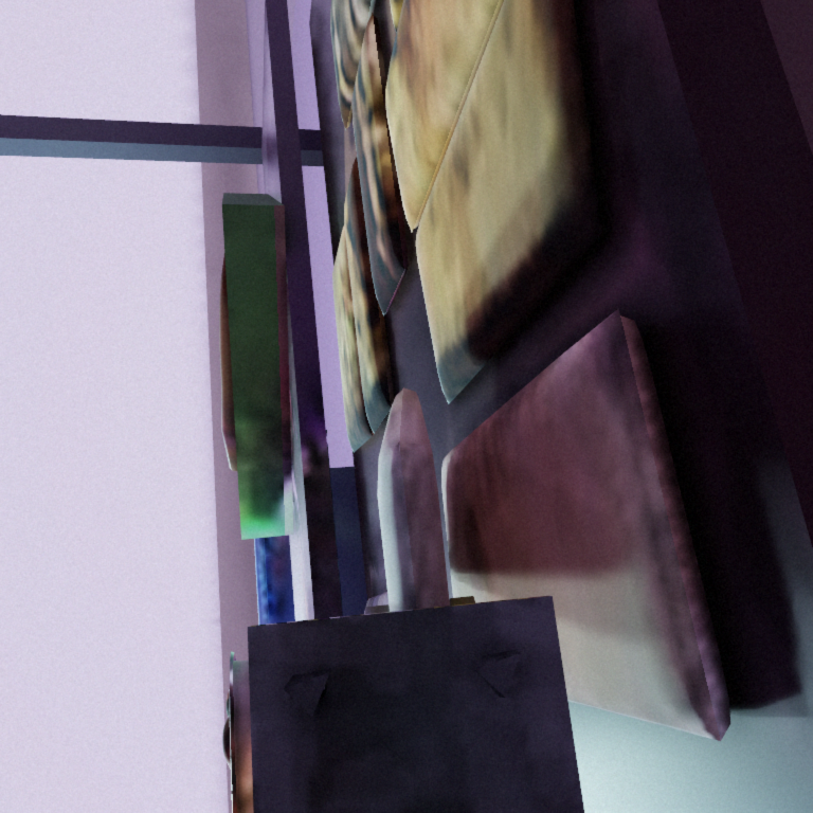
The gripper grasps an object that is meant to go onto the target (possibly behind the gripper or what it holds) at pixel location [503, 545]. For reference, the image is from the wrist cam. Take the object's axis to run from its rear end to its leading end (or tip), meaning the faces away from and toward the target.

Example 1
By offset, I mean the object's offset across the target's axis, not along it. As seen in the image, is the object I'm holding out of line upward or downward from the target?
upward

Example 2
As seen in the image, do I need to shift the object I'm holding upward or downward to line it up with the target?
downward

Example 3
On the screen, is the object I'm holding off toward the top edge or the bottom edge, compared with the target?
top

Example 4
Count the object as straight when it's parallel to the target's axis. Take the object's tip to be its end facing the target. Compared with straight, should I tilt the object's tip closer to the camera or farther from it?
Farther from the camera.

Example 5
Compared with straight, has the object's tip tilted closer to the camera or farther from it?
Closer to the camera.

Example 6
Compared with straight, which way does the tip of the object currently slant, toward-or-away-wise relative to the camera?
Toward the camera

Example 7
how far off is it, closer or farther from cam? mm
closer, 8.2 mm

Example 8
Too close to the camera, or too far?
Too close.

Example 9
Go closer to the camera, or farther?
Farther.
